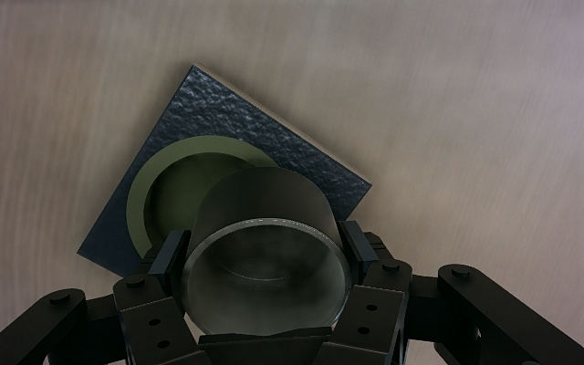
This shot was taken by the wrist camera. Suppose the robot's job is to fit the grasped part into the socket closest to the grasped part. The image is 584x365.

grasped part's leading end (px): (264, 226)
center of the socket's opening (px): (213, 218)
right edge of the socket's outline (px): (281, 224)
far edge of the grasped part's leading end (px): (257, 280)
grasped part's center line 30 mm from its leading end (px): (266, 274)
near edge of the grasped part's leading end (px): (273, 165)
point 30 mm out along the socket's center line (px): (205, 249)
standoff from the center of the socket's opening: 11.9 mm
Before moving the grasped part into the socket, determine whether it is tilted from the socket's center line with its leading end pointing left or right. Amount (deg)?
left, 1 deg
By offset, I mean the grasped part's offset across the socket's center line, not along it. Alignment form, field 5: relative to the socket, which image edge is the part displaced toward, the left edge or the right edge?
Right edge
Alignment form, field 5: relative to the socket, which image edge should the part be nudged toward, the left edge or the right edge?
Left edge
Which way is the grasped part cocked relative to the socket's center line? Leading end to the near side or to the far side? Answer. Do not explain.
near side
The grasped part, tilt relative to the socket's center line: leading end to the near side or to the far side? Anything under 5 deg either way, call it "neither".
near side
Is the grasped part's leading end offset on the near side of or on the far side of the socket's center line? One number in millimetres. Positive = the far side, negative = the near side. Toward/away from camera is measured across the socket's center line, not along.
-3.5
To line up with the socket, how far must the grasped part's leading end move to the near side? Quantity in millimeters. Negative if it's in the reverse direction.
-3.5
